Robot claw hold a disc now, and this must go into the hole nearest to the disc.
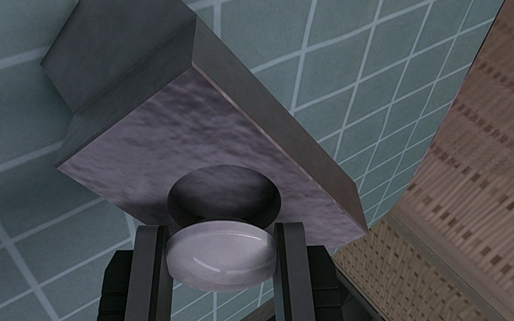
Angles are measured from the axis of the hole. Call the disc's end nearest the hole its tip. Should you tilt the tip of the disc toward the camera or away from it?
away
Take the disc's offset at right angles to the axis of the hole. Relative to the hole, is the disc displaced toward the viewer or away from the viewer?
Away from the viewer
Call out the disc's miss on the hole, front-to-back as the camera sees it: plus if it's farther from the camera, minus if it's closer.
+6 mm
